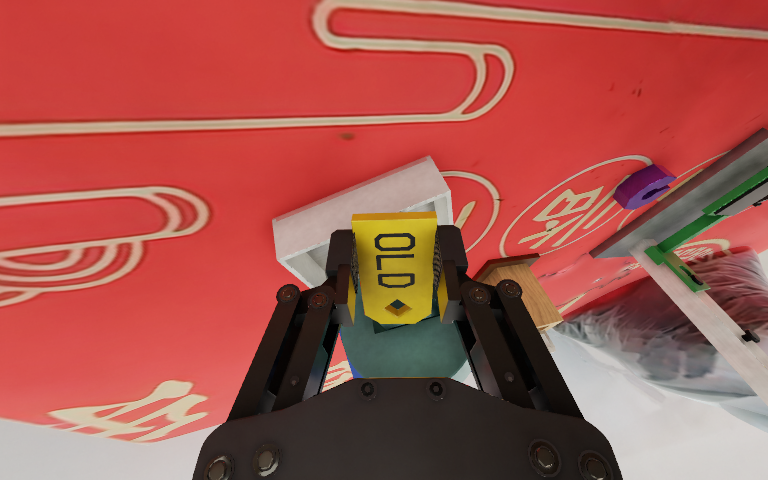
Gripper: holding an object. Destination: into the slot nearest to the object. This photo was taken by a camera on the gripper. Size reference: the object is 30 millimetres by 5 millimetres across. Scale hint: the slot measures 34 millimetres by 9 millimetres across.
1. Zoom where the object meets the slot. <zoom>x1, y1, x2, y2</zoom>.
<zoom>300, 140, 520, 360</zoom>
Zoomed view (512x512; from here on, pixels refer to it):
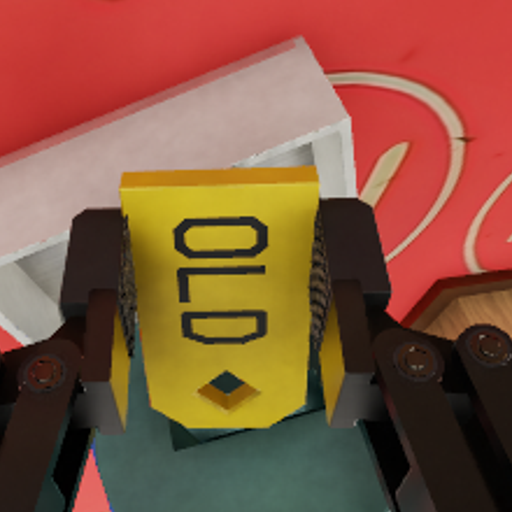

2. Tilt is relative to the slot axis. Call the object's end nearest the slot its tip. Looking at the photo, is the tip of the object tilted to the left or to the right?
To the left.

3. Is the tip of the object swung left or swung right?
It's swung left.

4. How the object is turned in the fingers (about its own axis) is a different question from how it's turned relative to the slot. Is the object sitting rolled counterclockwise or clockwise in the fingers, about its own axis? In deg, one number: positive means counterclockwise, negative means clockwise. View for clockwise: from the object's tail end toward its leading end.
-1

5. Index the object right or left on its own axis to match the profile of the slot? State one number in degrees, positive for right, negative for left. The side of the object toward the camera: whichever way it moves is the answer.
+10

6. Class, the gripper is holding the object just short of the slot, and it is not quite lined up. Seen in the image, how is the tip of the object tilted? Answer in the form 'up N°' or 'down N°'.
down 21°

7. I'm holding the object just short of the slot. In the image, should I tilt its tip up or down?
Up

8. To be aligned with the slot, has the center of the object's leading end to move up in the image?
yes
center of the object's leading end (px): (228, 418)
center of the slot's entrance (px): (244, 410)
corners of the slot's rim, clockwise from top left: (166, 411), (315, 368), (327, 408), (173, 451)
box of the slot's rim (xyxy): [166, 368, 327, 451]
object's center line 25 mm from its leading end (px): (224, 332)
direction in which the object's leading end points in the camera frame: [0.05, 0.78, 0.62]
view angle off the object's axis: 37°
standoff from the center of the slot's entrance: 8.6 mm
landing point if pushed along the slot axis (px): (237, 429)
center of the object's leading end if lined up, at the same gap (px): (236, 398)
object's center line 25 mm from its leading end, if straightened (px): (196, 379)
